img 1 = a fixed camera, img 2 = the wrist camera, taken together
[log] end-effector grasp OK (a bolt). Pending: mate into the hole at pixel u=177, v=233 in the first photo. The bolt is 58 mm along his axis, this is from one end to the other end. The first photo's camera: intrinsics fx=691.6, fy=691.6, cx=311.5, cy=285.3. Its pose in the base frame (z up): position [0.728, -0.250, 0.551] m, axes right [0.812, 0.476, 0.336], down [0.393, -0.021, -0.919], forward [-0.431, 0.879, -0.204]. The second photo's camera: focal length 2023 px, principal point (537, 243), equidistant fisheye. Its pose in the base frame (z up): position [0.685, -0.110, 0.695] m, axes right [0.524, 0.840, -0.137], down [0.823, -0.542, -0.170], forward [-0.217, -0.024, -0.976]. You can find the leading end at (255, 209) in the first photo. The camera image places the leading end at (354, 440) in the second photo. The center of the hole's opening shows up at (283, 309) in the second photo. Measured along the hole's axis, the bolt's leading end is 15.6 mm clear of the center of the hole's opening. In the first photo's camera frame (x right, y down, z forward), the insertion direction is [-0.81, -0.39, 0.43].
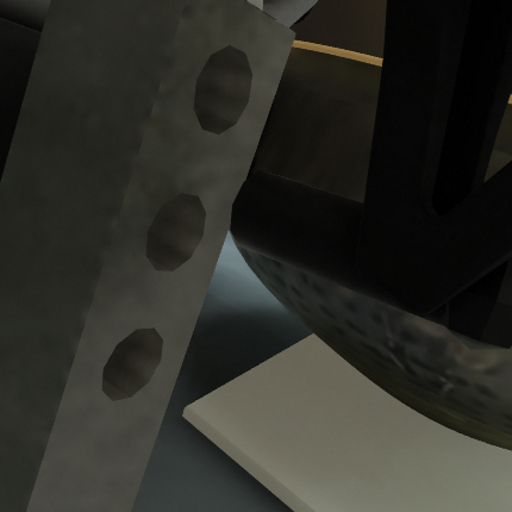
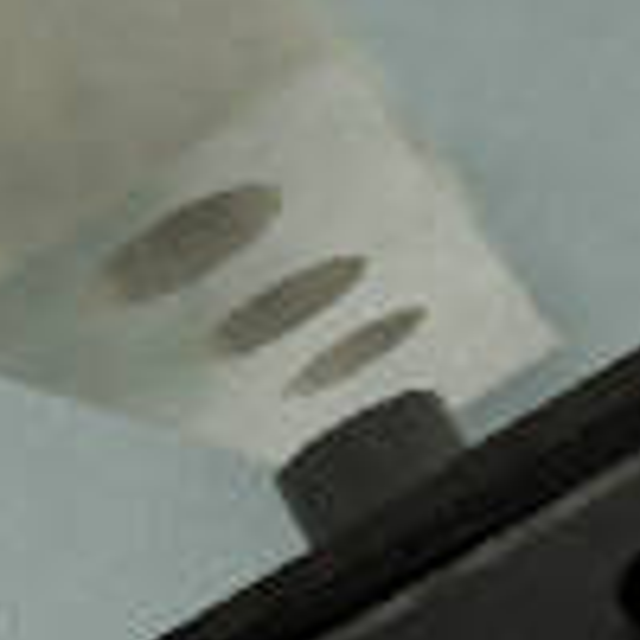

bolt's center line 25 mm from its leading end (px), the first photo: (365, 248)
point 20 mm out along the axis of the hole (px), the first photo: (251, 269)
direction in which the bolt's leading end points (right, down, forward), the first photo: [-0.83, -0.33, 0.45]
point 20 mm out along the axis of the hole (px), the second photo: (397, 500)
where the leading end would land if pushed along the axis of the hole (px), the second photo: (261, 283)
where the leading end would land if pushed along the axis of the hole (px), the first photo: (196, 183)
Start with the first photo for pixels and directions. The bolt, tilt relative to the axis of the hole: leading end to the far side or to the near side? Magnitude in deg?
1° to the far side
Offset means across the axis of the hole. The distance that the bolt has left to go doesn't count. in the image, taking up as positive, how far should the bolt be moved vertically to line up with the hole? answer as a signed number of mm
-11 mm
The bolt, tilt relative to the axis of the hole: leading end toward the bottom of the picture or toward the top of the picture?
down
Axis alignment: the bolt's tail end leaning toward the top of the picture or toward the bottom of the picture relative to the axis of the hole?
up
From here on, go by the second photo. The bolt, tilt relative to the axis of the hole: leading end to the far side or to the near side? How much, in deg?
4° to the far side
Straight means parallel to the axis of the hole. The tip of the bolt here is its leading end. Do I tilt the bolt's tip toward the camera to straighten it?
Yes.
